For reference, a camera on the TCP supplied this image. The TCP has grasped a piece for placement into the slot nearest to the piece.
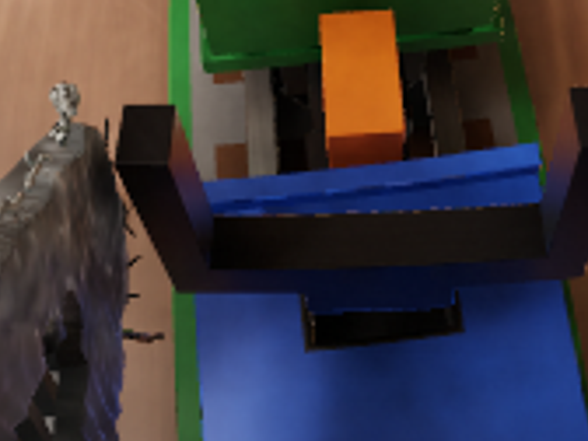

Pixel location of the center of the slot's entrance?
[380, 305]

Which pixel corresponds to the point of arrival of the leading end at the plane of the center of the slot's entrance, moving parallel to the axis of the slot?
[379, 306]

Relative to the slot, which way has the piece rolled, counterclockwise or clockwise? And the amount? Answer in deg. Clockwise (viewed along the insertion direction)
clockwise, 5.3°

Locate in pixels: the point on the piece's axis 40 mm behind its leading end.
[373, 143]

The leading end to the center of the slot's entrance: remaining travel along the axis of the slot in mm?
Hard to tell when looking along the axis: about 6 to 22 mm. A side view would help.

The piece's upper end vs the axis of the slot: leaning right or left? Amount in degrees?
left, 1.3°

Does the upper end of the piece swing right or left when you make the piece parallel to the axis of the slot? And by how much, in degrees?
right, 1.3°

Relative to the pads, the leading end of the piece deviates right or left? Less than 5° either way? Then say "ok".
ok

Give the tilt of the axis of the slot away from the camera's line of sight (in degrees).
13.6°

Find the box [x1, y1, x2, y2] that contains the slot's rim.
[305, 266, 456, 344]

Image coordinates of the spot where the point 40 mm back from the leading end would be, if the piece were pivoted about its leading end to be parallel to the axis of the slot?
[384, 192]

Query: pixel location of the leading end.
[379, 290]

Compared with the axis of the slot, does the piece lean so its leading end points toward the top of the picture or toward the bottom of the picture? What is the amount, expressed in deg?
down, 8.3°

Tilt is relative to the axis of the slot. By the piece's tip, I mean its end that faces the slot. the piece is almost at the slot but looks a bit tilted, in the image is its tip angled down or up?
its tip is angled down.
